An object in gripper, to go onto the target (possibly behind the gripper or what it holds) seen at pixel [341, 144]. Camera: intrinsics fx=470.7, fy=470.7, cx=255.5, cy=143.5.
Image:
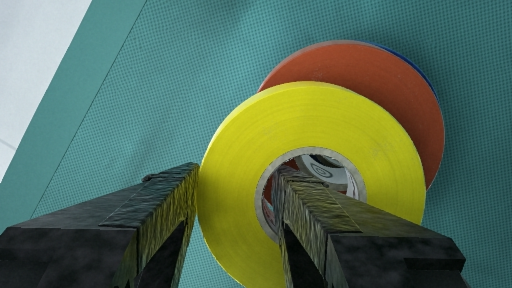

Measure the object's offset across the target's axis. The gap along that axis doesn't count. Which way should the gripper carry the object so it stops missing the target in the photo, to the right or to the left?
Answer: It should carry it to the right.
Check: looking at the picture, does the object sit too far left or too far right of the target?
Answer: Too far left
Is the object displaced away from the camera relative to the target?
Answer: Yes
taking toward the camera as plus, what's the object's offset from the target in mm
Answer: -11.3 mm
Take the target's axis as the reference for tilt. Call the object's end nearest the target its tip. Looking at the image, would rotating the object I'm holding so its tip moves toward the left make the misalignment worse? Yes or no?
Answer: Yes
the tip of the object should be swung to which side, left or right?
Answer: right
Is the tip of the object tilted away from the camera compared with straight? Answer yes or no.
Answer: yes
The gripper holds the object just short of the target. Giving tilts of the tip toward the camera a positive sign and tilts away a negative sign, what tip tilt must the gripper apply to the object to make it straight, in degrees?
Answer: +4°
